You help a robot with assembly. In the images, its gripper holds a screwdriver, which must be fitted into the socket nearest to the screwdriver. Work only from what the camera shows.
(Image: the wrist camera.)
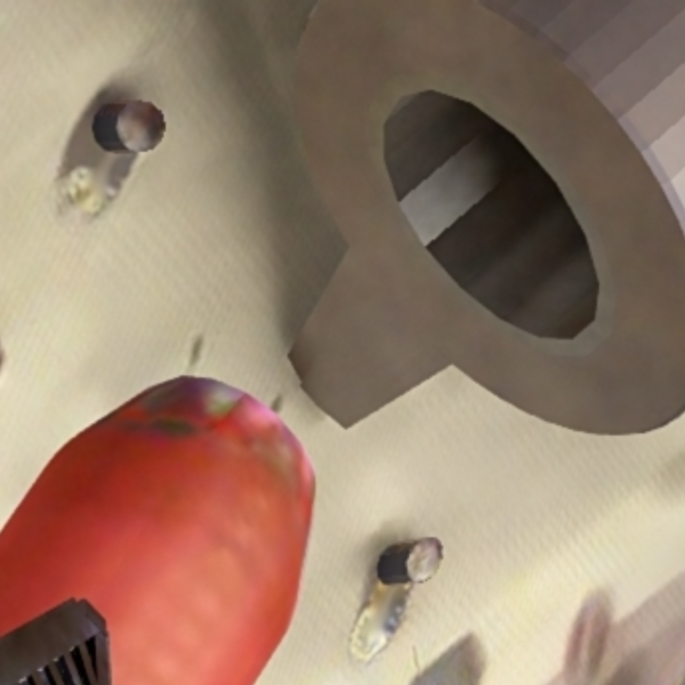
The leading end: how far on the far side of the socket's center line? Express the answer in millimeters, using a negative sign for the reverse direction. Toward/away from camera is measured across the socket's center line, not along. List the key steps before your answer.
Leading end at [244, 425], socket at [487, 219]
Gap along the axis ≈ 30.6 mm
Pushed straight in, it lands at [503, 202]
Its miss has a component of 22.9 px to the near side
Scale that way ≈ 6.35 px/mm
Offset = 22.9 / 6.35 = 3.6 mm
Answer: -3.6
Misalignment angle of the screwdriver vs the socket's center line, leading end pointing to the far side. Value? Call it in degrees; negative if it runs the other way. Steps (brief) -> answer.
If it were straight, the screwdriver would be seen about 67° from end-on
It's seen about 63° from end-on
Its tail end leans 67 - 63 = 4° to the near side, so its leading end points to the far side
Answer: 4
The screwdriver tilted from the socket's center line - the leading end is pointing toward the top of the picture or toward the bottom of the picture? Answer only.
Up
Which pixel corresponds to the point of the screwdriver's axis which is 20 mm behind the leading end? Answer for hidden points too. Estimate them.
[117, 619]
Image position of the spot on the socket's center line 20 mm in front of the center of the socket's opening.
[323, 361]
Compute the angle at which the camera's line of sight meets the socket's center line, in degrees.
60 deg
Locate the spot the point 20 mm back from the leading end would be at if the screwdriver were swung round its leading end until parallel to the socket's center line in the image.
[65, 580]
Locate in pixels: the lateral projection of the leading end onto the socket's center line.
[233, 438]
